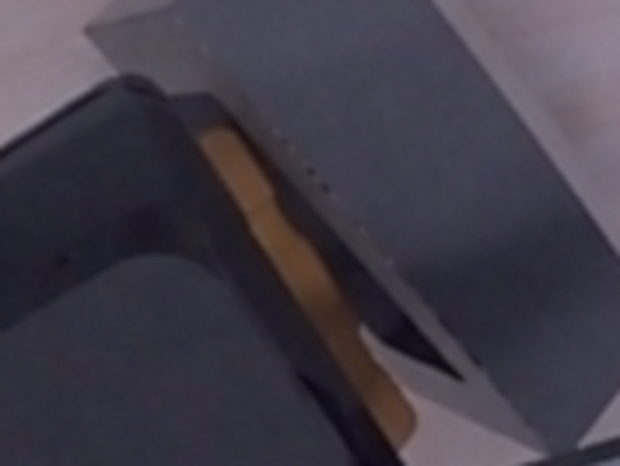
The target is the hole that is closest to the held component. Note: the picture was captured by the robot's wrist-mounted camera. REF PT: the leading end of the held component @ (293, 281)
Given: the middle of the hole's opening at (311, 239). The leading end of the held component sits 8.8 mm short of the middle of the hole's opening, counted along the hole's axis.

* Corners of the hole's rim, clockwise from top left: (152, 93), (213, 92), (471, 386), (384, 348)
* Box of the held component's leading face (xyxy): [157, 119, 427, 420]
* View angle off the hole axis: 77°
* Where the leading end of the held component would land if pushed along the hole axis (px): (324, 247)
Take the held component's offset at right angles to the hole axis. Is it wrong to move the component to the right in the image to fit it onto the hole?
Yes
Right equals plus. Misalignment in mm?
2.7 mm
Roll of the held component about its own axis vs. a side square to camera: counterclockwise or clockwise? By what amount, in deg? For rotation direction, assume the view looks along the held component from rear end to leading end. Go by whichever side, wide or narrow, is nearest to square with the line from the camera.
Clockwise, 24°
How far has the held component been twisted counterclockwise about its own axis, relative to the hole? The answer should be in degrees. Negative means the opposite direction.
0
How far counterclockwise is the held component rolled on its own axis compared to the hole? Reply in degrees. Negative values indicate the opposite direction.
0
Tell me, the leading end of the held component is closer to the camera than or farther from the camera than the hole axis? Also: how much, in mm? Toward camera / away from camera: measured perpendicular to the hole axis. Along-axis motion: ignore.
Can't tell exactly from this view: somewhere between 14.0 mm closer and 1.0 mm closer. A closer look or another angle would help.
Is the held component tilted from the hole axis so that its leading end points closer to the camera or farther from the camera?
Farther
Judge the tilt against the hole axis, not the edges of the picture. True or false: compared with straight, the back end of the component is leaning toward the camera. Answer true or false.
true
